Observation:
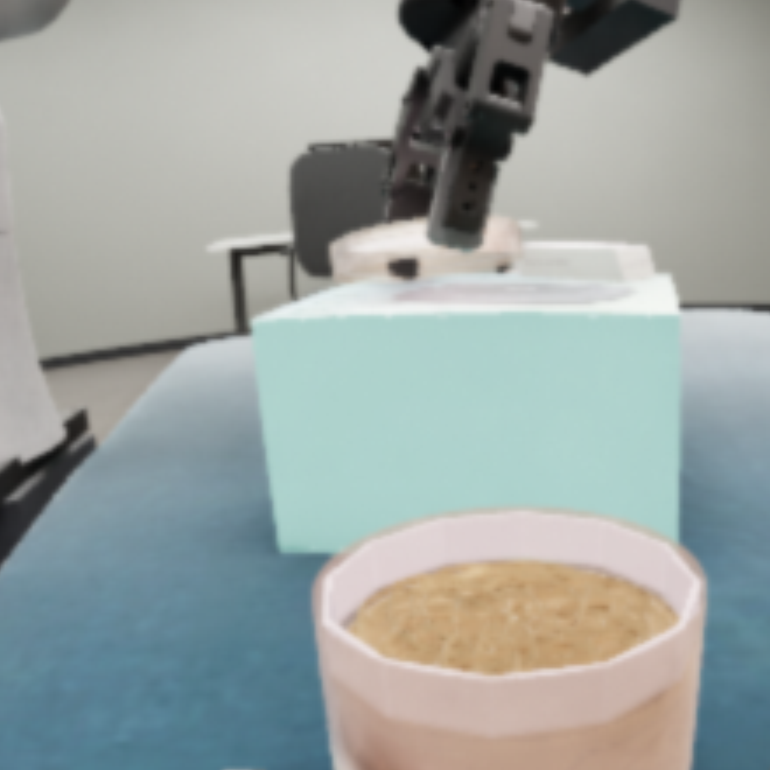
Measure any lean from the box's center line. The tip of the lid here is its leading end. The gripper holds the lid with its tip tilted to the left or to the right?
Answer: The tip is tilted to the right.
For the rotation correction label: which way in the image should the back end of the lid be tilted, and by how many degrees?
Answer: Right, 4°
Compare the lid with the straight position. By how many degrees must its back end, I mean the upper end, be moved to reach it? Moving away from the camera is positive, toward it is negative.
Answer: -11°
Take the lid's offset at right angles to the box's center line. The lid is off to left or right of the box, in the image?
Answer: Left
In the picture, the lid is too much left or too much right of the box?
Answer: Too much left
